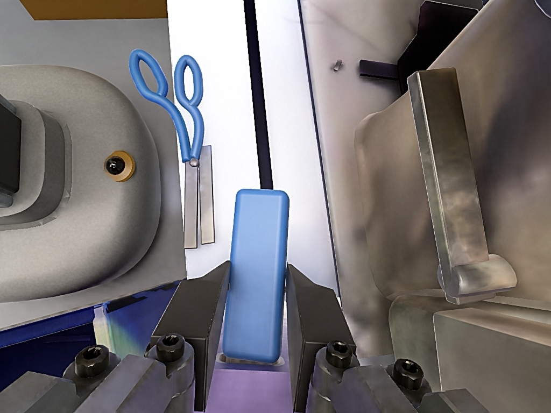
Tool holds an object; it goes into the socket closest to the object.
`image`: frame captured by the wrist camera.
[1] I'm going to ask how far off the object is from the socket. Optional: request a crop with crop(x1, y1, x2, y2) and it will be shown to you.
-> crop(90, 90, 400, 400)
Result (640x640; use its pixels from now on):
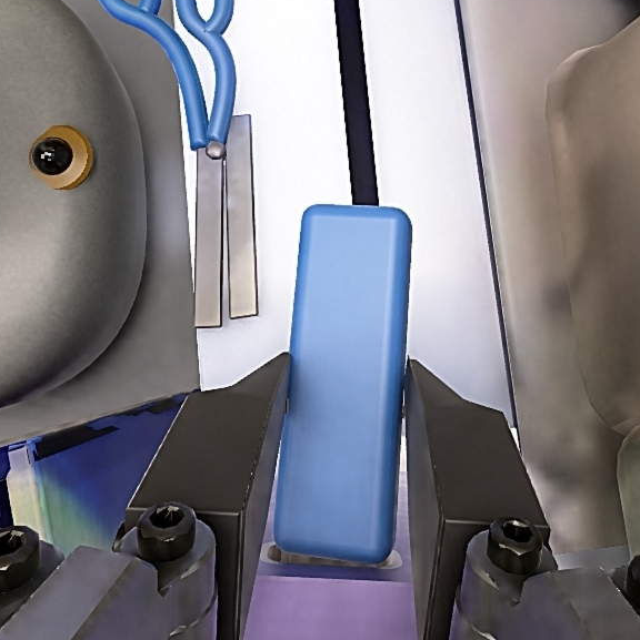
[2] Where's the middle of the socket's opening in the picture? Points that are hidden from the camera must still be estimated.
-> (330, 554)
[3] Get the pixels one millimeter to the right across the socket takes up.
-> 5.2
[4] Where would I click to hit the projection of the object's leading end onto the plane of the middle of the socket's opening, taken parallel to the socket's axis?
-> (333, 558)
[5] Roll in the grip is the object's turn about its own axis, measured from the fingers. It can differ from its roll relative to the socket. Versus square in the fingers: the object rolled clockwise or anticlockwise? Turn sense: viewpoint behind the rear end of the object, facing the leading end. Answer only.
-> Clockwise
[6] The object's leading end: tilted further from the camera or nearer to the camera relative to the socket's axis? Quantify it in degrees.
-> Nearer, 1°
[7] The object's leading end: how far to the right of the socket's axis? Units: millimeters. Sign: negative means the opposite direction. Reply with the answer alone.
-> 0.7
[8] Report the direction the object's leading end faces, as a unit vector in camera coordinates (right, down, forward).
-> [-0.07, 0.98, -0.20]
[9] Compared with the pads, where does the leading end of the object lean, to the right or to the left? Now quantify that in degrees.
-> 0°
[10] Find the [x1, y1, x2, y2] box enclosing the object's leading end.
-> [276, 545, 390, 569]
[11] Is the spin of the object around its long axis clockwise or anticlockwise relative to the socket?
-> Clockwise
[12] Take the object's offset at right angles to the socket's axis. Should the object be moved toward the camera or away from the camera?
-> away from the camera
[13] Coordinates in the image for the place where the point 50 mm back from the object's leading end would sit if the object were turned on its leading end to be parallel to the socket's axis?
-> (355, 292)
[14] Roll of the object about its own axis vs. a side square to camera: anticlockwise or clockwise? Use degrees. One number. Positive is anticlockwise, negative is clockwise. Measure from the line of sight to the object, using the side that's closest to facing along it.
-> -12
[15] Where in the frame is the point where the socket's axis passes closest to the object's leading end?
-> (330, 553)
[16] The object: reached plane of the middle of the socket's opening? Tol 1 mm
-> Yes
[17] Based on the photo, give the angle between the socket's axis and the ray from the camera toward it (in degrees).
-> 74°
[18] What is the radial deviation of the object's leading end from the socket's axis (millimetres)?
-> 2.1 mm
